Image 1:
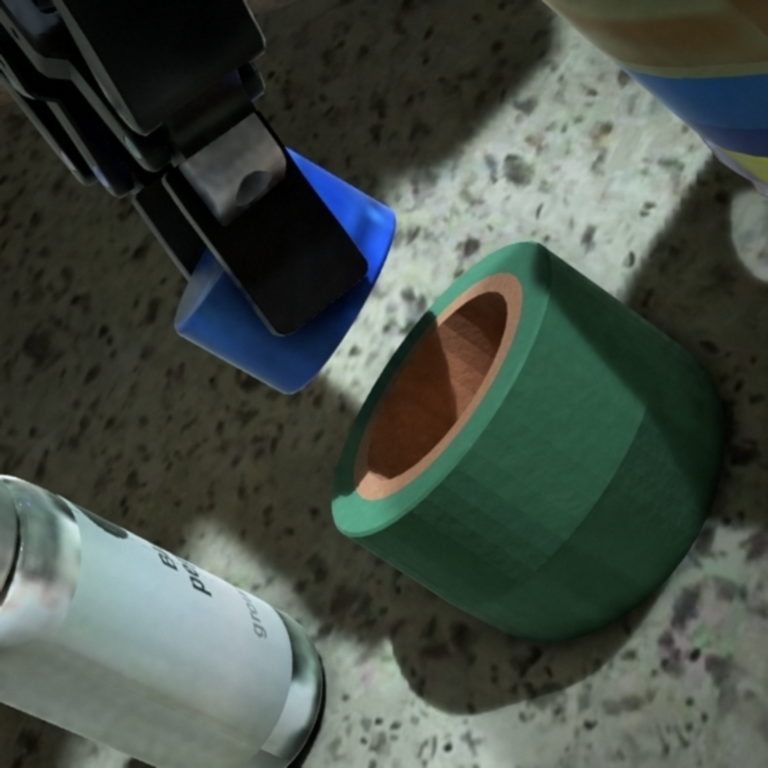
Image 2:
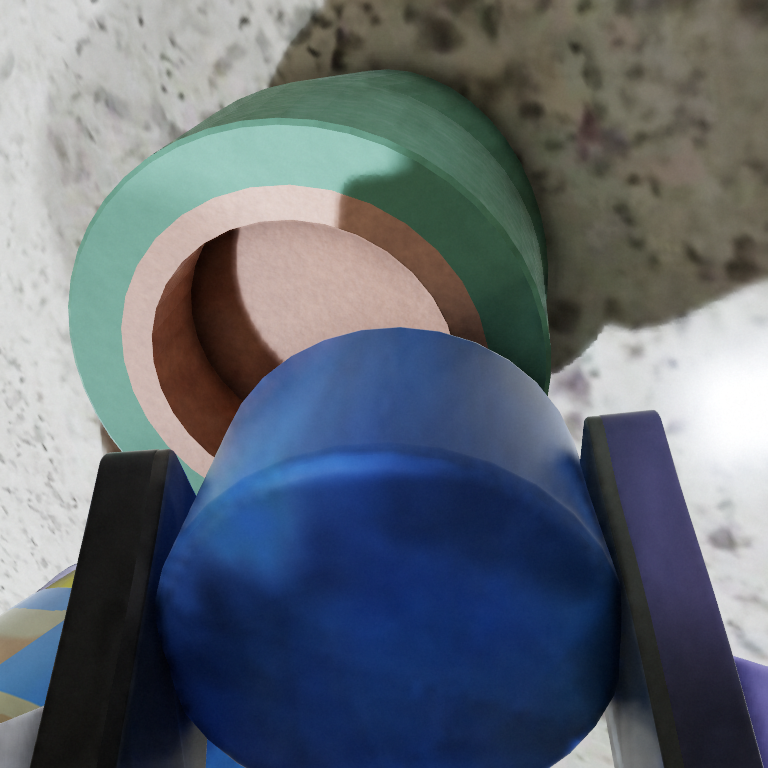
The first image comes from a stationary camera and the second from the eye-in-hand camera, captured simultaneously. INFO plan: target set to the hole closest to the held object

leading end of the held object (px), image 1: [342, 304]
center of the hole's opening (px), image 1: [436, 385]
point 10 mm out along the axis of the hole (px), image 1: [395, 357]
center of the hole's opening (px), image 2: [302, 370]
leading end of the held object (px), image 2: [398, 489]
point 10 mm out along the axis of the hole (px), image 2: [284, 408]
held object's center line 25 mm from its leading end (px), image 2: [389, 645]
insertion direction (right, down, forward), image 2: [0.13, -0.50, 0.86]
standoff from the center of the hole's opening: 20.0 mm
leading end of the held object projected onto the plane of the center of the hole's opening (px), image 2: [415, 401]
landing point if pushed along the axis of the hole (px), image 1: [422, 358]
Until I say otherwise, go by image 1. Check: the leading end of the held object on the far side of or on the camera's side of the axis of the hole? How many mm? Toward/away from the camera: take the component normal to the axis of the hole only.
far side, 16.0 mm
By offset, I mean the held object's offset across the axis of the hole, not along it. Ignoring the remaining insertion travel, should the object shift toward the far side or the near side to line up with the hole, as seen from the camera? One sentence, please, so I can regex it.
It should shift toward the near side.
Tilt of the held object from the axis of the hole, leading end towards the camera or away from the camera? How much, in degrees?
towards, 5°
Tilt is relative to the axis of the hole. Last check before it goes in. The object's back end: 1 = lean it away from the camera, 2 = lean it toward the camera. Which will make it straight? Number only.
2
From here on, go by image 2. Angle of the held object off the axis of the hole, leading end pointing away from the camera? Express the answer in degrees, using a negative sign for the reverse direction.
5
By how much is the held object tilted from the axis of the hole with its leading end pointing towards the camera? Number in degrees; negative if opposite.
-5
